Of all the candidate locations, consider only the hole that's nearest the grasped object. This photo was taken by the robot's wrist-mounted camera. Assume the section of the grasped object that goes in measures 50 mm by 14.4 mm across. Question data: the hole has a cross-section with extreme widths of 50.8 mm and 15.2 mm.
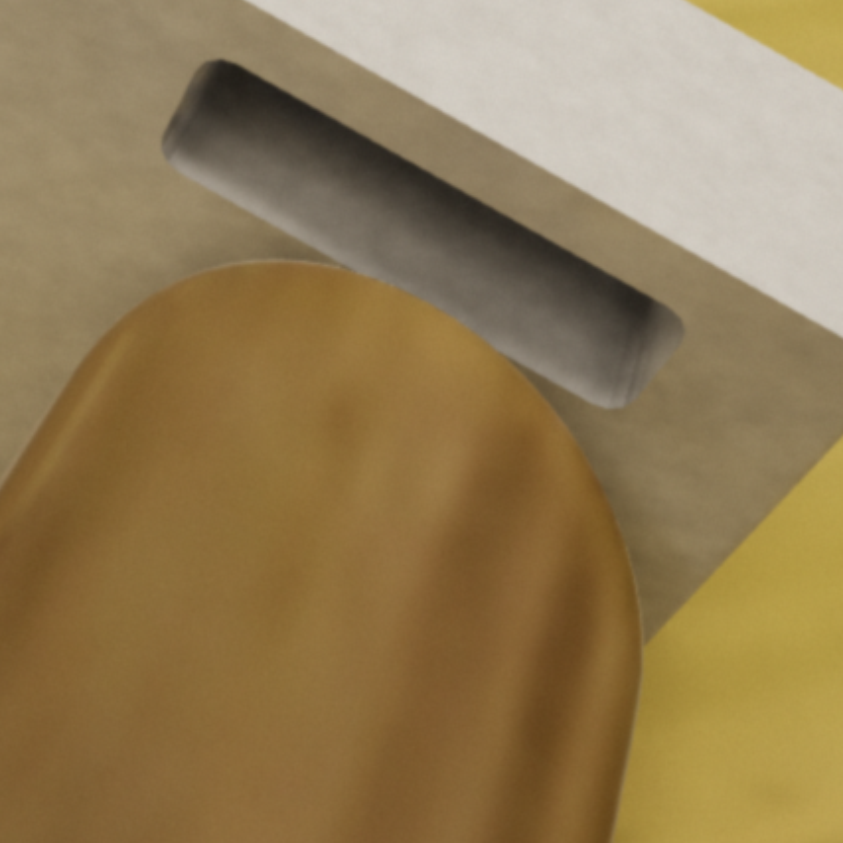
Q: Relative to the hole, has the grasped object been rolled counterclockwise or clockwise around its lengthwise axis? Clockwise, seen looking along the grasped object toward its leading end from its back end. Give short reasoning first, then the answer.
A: Across its leading end, its midline runs from [339, 298] to [502, 405]
Matched to the hole, that would run from [335, 304] to [506, 399]
So it's rolled about 6° clockwise
So: Clockwise
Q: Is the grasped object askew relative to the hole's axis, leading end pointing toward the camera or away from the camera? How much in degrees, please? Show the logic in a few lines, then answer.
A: If it were straight, the grasped object would be seen about 47° from end-on
It's seen about 45° from end-on
Its back end leans 47 - 45 = 2° toward the camera, so its leading end points away from the camera
So: 2° away
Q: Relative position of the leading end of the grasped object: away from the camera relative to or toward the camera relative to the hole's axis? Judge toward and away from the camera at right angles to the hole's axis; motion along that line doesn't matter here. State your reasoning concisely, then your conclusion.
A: Leading end at [421, 352], hole at [419, 238]
Gap along the axis ≈ 10.4 mm
Pushed straight in, it lands at [452, 274]
Its miss has a component of 19.3 px away from the camera
Scale that way ≈ 7.97 px/mm
Offset = 19.3 / 7.97 = 2.4 mm
So: Away
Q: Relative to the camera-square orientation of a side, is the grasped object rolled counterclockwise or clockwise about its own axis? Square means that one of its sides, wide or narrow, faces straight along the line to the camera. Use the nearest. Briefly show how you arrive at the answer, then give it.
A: Across its leading end, its midline runs from [339, 298] to [502, 405]
Square to the camera, that would run from [330, 314] to [512, 389]
So it's rolled about 15° clockwise
So: Clockwise
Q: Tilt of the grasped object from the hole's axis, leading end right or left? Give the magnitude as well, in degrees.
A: 0°
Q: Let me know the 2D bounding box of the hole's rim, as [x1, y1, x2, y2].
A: [151, 47, 697, 419]
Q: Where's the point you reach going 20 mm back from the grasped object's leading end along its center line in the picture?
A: [352, 525]
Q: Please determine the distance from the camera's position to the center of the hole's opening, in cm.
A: 16.9 cm
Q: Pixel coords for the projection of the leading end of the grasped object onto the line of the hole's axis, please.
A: [386, 315]
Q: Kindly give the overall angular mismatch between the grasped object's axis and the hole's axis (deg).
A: 2
